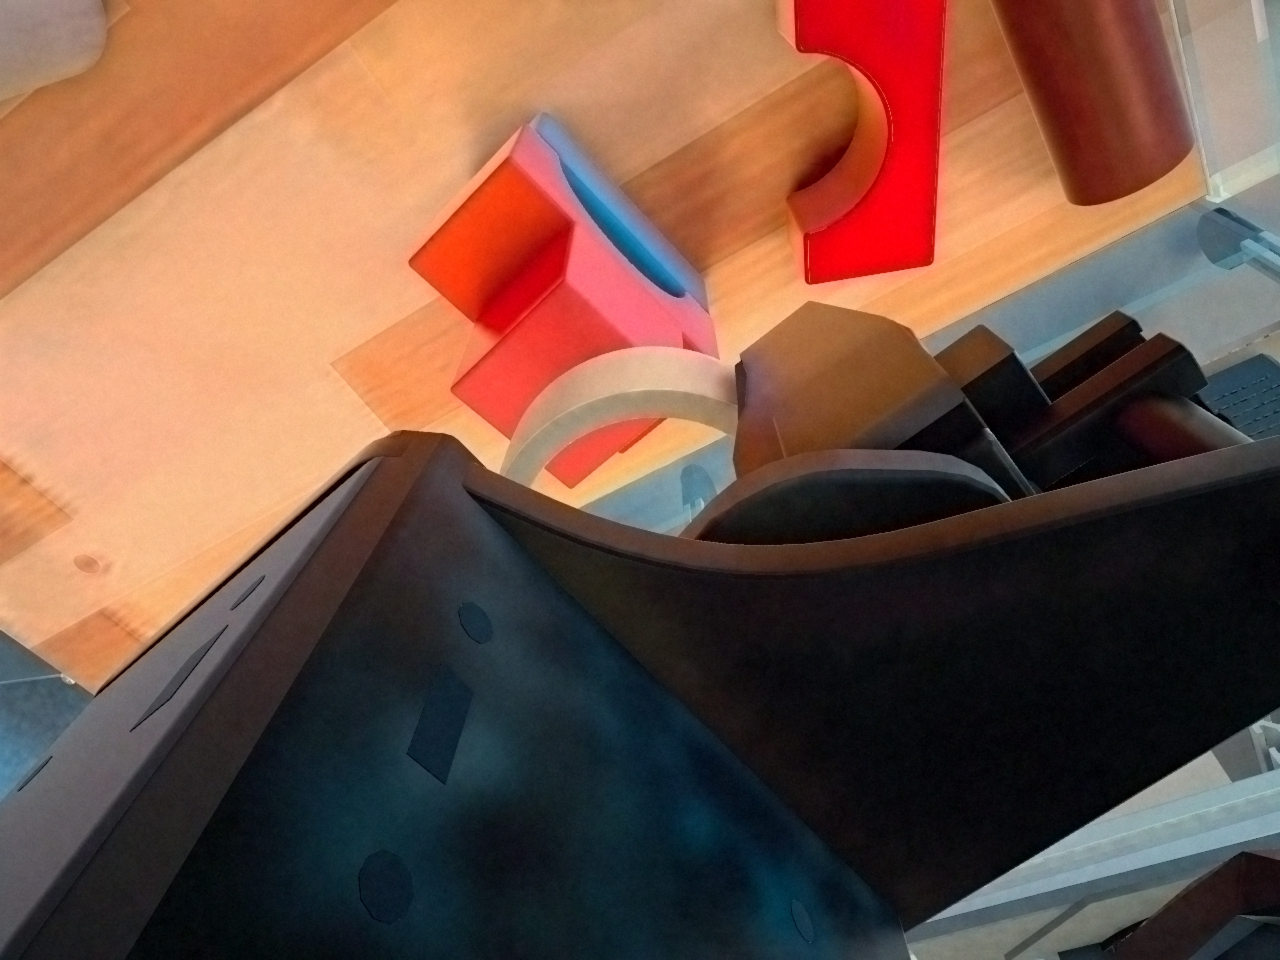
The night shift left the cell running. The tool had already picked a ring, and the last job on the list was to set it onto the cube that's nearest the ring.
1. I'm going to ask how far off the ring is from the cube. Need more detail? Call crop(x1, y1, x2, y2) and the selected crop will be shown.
crop(340, 0, 1080, 740)
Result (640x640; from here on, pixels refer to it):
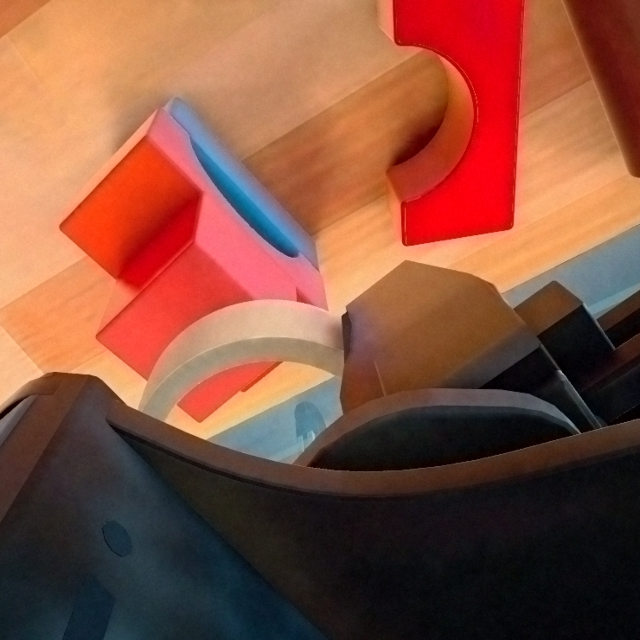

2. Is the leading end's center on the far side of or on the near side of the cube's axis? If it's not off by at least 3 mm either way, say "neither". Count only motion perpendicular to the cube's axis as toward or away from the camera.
near side

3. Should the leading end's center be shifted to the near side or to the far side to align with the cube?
far side

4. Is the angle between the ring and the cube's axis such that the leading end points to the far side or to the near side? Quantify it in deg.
8° to the far side

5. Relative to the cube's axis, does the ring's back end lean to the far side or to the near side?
near side
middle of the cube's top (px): [197, 341]
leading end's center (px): [270, 421]
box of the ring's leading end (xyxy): [142, 298, 398, 526]
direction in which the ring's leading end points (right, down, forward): [0.00, -0.46, 0.89]
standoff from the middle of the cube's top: 32 mm
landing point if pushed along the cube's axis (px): [267, 325]
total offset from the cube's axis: 14 mm
